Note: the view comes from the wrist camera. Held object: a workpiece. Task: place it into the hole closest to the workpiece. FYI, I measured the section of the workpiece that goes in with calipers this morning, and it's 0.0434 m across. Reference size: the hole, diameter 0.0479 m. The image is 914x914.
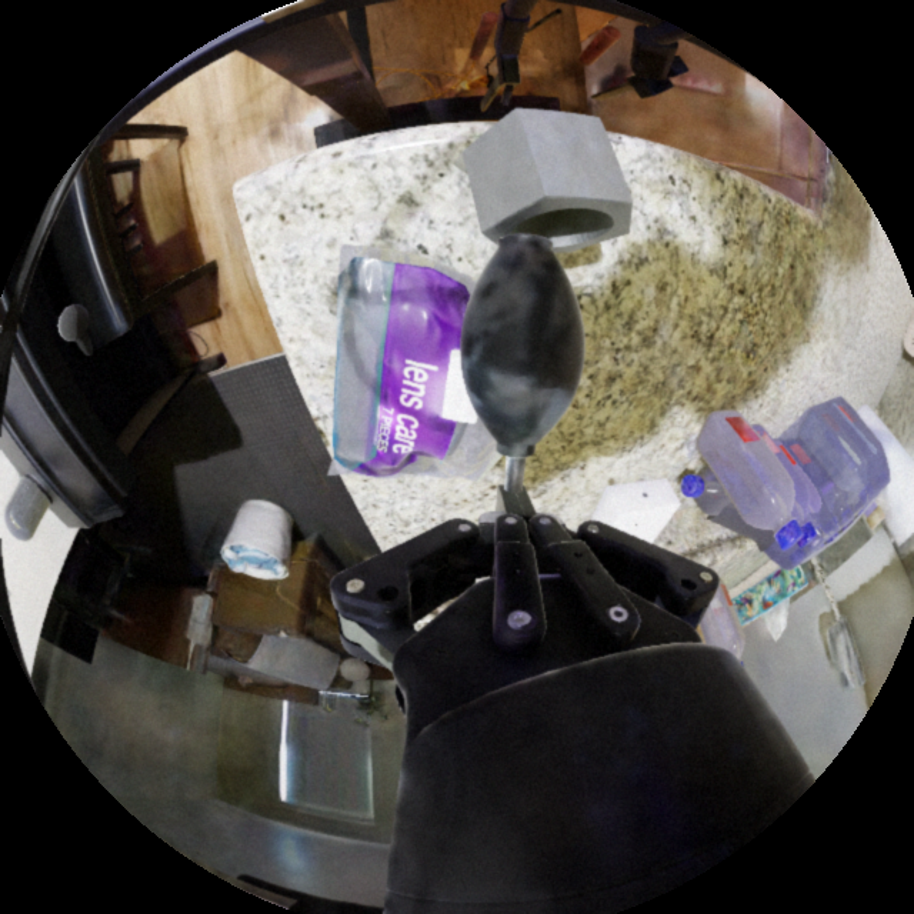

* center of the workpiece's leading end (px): (524, 241)
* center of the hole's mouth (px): (562, 230)
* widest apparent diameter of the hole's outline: 105 px
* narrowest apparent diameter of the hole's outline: 37 px
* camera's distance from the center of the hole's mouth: 16.2 cm
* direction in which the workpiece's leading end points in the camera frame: [0.01, -0.94, -0.34]
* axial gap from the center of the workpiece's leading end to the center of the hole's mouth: 5.1 mm
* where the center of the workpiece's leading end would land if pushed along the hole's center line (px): (522, 231)
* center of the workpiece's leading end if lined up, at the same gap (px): (564, 240)
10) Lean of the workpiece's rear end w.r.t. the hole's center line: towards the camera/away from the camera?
away
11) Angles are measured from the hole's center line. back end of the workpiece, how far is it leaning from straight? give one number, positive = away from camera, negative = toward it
+1.8°
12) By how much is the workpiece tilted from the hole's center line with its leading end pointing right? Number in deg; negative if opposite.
11.6
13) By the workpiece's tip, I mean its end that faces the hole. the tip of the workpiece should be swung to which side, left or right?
left
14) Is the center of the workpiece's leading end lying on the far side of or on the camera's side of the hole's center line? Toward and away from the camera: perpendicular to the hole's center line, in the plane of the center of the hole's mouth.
camera's side
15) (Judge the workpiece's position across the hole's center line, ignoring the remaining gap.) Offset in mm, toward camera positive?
7.4 mm
